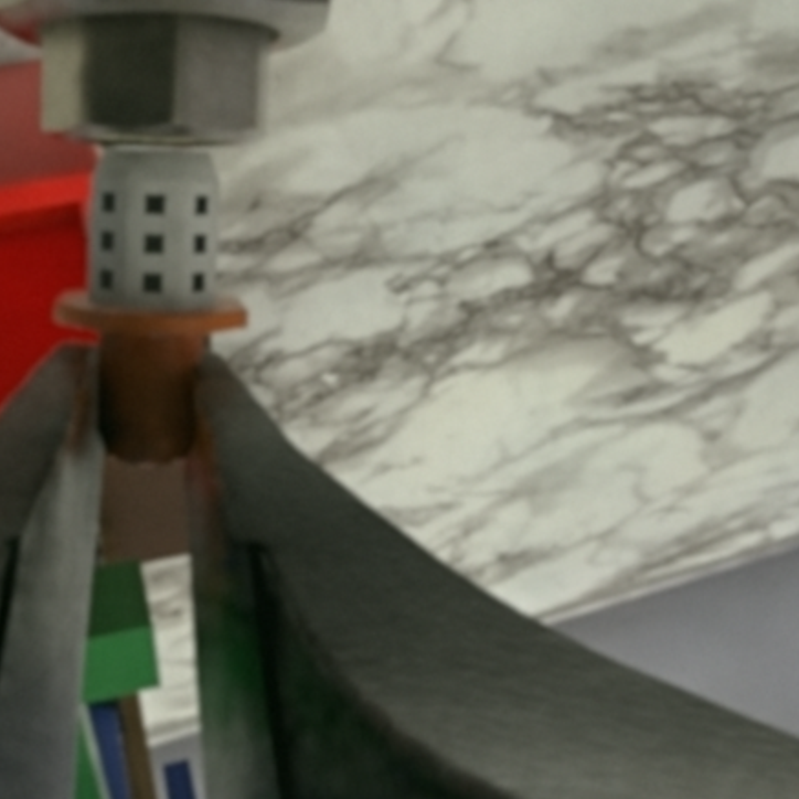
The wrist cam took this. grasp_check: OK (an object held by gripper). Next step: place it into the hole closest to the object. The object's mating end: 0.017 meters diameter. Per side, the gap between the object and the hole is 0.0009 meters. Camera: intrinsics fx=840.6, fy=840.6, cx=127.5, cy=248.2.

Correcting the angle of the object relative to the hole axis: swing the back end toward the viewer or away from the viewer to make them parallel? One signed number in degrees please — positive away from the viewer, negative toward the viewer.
-1
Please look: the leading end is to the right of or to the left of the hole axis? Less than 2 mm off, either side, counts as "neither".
neither
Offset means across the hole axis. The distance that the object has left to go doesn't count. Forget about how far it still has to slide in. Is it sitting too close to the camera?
No
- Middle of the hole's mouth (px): (155, 141)
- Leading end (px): (156, 150)
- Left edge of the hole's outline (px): (77, 139)
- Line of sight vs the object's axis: 88°
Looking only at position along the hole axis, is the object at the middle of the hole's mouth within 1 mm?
Yes
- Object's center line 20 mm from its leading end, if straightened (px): (152, 297)
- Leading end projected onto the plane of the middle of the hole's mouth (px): (156, 146)
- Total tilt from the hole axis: 1°
